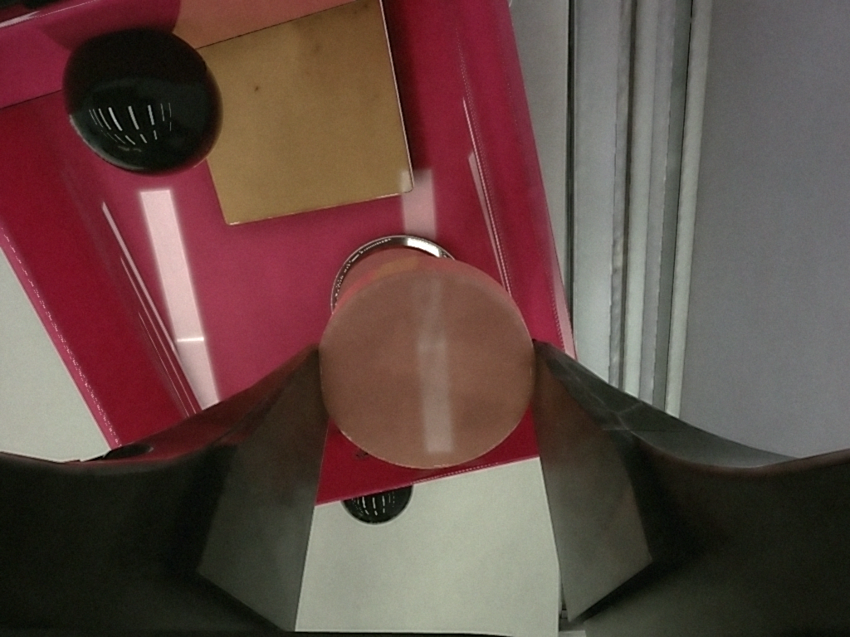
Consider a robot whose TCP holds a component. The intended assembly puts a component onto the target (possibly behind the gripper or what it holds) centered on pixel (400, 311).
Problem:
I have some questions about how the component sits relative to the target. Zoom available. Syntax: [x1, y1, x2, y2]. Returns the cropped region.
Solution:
[220, 180, 610, 570]
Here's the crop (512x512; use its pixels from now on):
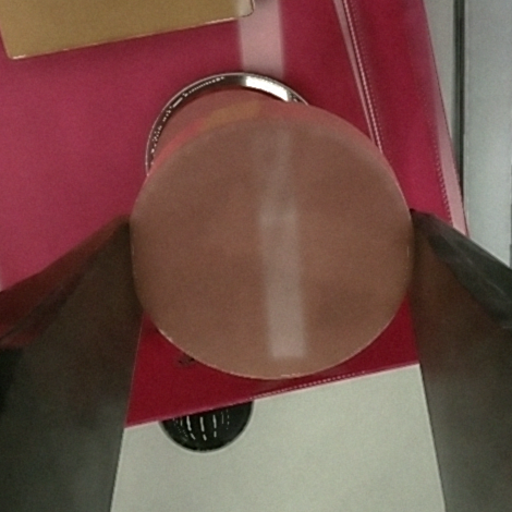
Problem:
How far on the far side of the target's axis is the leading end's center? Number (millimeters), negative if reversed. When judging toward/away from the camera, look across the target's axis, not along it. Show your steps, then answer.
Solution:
Leading end at (271, 230), target at (237, 172)
Gap along the axis ≈ 58.2 mm
Pushed straight on, it lands at (272, 148)
Its miss has a component of 27.1 px nearer to the camera
Scale that way ≈ 3.33 px/mm
Offset = 27.1 / 3.33 = 8.1 mm
So: -8.1
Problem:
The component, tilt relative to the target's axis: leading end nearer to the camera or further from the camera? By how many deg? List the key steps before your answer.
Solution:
If it were straight, the component would be seen about 24° from end-on
It's seen about 24° from end-on
Its tail end leans 24 - 24 = 0°
So: 0°
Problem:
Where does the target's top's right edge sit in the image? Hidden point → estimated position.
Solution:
(321, 179)
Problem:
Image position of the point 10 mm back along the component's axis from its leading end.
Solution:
(270, 251)
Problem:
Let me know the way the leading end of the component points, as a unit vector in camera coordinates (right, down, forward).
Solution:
[0.02, -0.34, 0.94]
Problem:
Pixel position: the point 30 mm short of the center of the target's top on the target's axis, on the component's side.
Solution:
(231, 211)
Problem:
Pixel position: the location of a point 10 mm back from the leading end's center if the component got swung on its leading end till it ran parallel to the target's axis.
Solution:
(270, 251)
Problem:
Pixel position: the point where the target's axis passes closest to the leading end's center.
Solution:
(223, 261)
